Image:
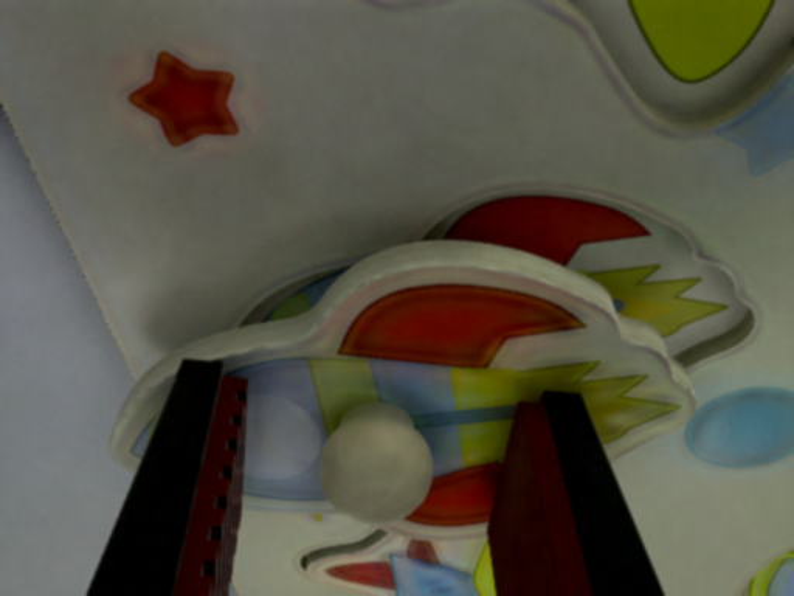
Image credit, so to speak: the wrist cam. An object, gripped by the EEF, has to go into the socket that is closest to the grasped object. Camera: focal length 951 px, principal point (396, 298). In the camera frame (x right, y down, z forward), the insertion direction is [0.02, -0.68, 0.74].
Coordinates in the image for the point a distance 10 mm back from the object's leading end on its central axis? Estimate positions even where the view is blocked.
(403, 458)
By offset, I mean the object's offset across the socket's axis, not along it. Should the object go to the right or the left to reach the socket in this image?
The right
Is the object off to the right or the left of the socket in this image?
The left
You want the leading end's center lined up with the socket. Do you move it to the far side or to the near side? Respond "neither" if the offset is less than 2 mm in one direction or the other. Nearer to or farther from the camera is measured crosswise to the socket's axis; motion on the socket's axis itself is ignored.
far side
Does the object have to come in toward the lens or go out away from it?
out
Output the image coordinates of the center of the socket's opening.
(488, 335)
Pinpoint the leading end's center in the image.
(402, 397)
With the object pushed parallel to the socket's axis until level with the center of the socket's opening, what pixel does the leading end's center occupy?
(404, 315)
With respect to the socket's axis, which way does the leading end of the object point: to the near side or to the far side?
far side
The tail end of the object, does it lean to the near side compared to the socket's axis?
yes
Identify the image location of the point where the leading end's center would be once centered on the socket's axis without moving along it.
(494, 417)
